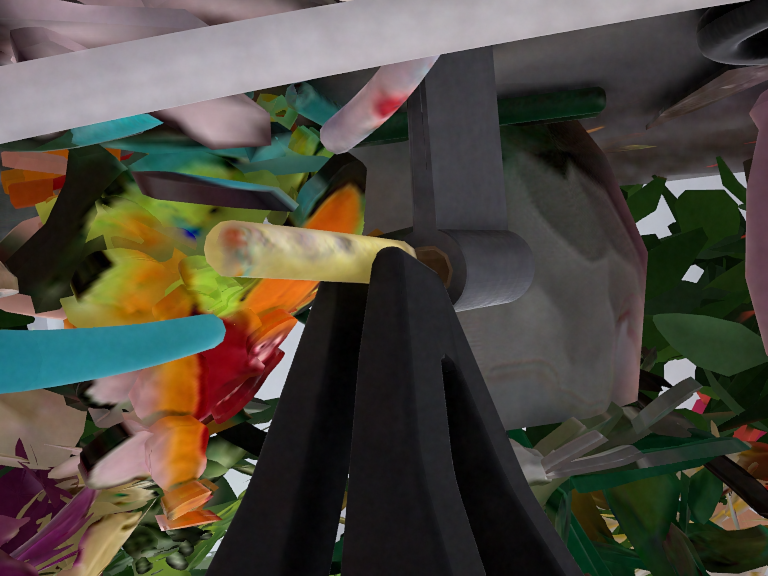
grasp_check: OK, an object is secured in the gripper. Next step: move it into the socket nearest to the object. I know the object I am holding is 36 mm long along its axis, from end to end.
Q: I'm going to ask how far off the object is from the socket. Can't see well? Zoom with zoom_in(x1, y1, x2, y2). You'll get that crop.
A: zoom_in(200, 100, 500, 400)
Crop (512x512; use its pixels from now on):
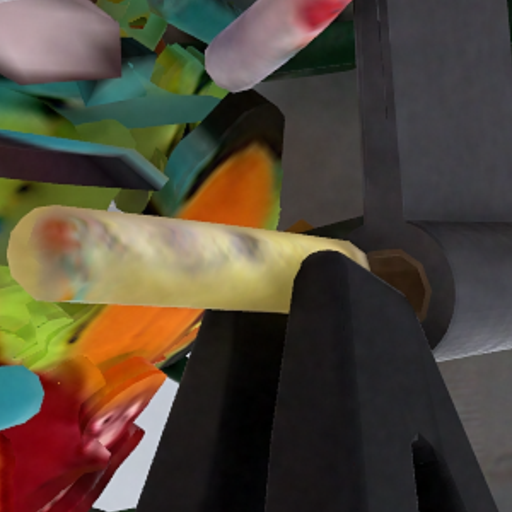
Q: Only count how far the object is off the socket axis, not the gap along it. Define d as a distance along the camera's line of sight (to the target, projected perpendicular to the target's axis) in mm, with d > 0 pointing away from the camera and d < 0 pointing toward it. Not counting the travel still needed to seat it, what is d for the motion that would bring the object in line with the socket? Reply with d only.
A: 3.2
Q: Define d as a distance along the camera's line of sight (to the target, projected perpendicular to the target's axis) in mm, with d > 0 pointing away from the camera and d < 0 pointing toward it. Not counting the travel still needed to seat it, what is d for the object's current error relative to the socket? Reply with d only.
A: -3.2
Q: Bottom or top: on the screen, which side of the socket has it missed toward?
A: top
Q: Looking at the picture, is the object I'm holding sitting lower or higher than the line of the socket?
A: higher
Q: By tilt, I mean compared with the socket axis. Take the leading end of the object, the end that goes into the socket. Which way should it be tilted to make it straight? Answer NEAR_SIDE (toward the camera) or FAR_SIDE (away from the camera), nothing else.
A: FAR_SIDE
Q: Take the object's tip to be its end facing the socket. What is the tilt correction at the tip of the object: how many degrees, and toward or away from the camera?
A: 7.5° away from the camera
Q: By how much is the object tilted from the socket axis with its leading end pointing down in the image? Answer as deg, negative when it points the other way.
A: 4.9
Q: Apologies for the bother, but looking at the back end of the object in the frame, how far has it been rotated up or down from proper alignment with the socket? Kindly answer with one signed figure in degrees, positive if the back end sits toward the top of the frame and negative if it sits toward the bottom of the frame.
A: +4.9°
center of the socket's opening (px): [387, 293]
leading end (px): [352, 279]
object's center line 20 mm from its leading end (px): [193, 266]
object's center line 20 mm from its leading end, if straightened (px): [223, 287]
